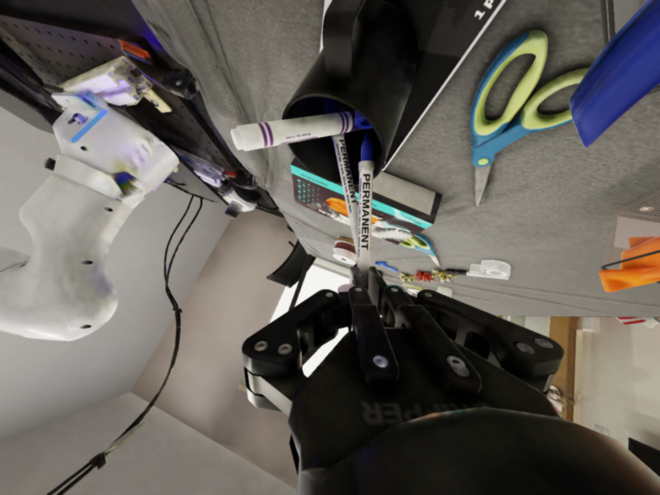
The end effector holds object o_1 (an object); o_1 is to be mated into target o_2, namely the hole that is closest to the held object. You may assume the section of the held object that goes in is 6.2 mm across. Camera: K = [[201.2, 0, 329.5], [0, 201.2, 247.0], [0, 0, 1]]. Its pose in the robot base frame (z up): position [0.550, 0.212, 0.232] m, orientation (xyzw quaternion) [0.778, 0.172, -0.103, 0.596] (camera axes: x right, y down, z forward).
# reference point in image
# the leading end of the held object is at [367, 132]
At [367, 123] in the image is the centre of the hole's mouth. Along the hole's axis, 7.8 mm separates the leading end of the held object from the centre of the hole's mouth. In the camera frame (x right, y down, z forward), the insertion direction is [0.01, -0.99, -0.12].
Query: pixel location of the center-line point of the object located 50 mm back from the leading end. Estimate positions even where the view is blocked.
[365, 198]
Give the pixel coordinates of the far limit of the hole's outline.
[366, 126]
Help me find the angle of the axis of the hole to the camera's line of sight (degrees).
65°
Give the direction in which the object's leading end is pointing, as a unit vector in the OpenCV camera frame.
[0.01, -1.00, -0.10]
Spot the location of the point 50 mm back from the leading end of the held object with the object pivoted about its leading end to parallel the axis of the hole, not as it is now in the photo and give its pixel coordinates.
[364, 198]
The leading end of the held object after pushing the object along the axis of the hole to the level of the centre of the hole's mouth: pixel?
[367, 121]
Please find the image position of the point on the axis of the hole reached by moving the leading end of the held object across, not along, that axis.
[366, 133]
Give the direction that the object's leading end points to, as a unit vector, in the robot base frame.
[-0.38, 0.33, -0.86]
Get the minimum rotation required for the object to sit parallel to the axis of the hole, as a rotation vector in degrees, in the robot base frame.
[1, 0, 0]
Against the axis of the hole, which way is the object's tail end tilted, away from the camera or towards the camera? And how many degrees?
Towards, 1°
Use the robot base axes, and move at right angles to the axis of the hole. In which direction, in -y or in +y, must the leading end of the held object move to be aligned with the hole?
-y
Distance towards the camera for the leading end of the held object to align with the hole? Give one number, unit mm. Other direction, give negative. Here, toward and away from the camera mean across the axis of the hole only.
-3.2
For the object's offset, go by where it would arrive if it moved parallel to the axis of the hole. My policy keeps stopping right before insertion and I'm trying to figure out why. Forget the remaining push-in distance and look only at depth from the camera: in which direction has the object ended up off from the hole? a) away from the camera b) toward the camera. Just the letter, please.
b
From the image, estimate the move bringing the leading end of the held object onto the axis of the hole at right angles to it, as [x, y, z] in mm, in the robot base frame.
[0.2, -2.9, -1.3]
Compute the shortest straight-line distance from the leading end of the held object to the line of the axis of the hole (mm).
3.2 mm
